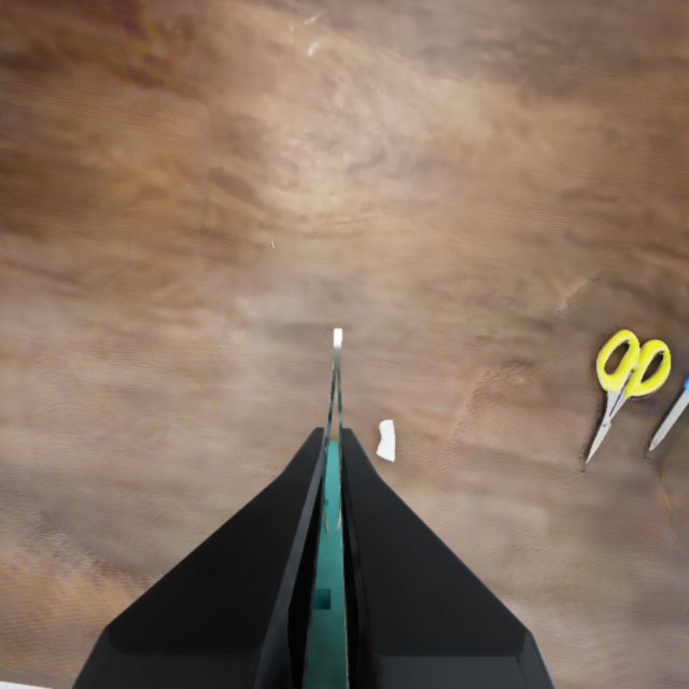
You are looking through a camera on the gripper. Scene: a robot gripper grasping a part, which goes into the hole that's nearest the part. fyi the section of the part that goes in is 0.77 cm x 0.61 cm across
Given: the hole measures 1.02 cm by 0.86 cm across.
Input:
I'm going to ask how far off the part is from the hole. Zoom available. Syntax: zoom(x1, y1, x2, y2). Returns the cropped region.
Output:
zoom(210, 430, 440, 660)
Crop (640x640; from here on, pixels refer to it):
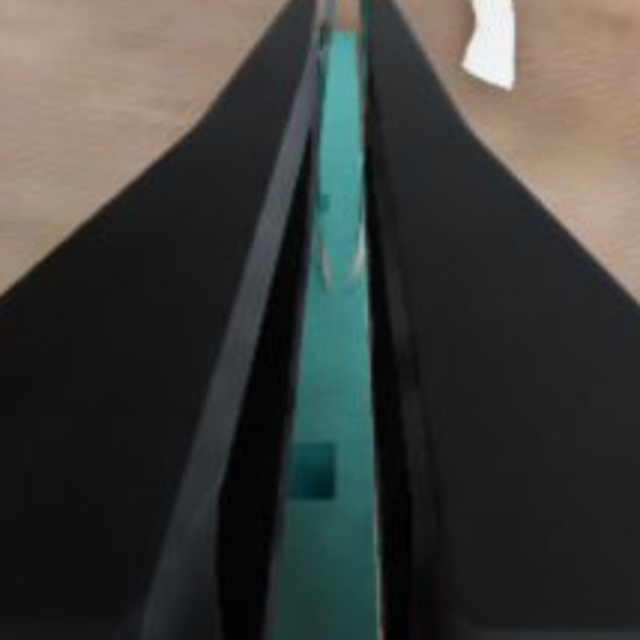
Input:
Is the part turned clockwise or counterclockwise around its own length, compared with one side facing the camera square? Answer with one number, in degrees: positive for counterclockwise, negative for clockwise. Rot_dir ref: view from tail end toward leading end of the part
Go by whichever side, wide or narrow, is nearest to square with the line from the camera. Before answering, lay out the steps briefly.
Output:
Across its leading end, its midline runs from x=319, y=283 to x=354, y=283
Square to the camera, that would run from x=319, y=282 to x=354, y=283
So it's rolled about 1° counterclockwise
=> +1
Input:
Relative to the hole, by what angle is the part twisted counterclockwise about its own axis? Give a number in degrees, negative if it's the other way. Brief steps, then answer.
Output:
Across its leading end, its midline runs from x=319, y=283 to x=354, y=283
Matched to the hole, that would run from x=319, y=283 to x=354, y=283
So it's rolled about 0°
=> 0
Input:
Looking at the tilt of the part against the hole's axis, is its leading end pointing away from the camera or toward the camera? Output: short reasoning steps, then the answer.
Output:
If it were straight, the part would be seen about 48° from end-on
It's seen about 37° from end-on
Its tail end leans 48 - 37 = 11° toward the camera, so its leading end points away from the camera
=> away
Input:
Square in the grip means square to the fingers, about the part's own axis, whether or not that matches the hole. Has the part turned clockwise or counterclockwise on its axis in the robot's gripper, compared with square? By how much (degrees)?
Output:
counterclockwise, 1 degree
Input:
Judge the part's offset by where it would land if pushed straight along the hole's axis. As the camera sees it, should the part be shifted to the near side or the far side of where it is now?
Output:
the near side
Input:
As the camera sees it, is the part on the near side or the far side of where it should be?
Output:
the far side
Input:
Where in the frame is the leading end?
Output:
x=337, y=283
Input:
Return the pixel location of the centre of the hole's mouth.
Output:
x=299, y=470
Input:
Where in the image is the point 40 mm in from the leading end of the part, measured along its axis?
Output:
x=344, y=49
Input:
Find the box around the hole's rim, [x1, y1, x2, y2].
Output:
[260, 441, 336, 500]
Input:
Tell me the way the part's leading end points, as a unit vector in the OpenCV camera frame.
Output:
[-0.04, 0.91, 0.41]
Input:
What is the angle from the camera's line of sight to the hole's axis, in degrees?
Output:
40 degrees
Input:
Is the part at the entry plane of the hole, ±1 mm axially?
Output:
no
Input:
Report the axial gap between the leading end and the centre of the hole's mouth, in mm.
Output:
29.2 mm
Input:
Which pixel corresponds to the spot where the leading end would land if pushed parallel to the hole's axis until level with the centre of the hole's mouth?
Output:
x=329, y=458
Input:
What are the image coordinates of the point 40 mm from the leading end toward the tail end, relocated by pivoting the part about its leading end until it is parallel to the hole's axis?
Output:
x=349, y=12
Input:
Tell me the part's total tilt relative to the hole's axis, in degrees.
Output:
11 degrees
